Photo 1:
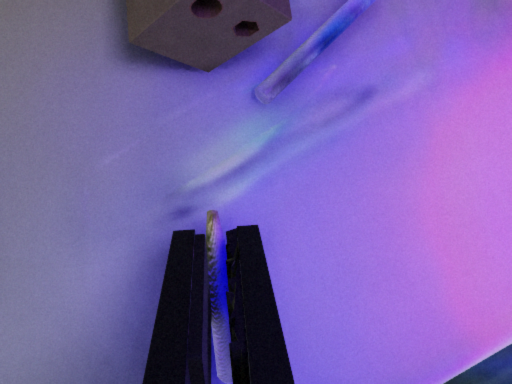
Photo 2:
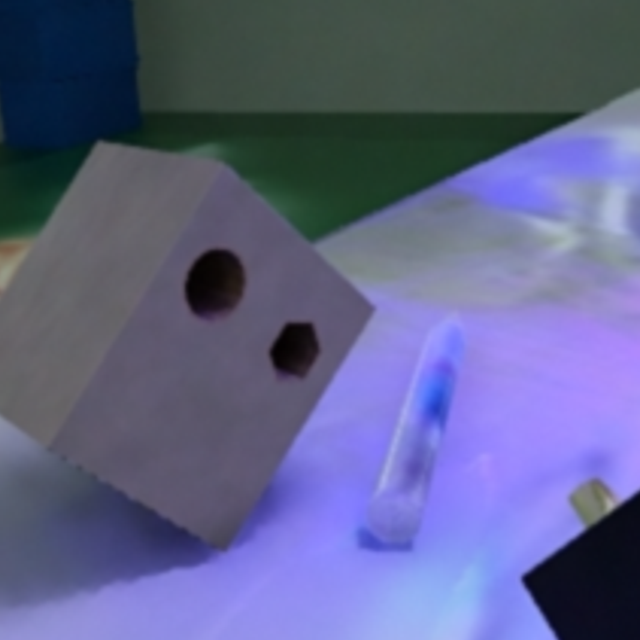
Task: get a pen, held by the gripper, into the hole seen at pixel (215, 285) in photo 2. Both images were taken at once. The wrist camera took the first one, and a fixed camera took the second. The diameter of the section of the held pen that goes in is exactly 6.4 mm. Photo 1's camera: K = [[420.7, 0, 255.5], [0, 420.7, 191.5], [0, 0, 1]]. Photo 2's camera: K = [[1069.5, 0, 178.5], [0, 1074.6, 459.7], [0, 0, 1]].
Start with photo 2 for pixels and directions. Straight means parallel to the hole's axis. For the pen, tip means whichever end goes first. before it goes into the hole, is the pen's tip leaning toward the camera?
yes
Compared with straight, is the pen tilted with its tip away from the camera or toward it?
It's tilted with its tip toward the camera.
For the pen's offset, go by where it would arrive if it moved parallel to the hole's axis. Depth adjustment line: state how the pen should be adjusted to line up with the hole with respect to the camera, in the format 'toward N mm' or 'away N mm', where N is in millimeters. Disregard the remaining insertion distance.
away 2.0 mm
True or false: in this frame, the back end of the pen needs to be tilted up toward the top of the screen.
True
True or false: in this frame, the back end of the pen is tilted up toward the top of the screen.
False
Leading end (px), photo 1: [212, 210]
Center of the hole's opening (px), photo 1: [206, 8]
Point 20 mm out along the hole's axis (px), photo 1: [213, 64]
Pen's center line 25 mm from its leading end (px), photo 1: [219, 282]
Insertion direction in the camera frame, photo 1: [-0.12, -0.97, 0.21]
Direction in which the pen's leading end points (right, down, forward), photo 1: [-0.06, -0.94, -0.35]
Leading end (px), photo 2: [579, 484]
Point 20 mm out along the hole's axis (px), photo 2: [307, 315]
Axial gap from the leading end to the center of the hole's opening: 64.5 mm
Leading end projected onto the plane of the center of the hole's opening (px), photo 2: [187, 328]
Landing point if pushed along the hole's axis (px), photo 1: [192, 18]
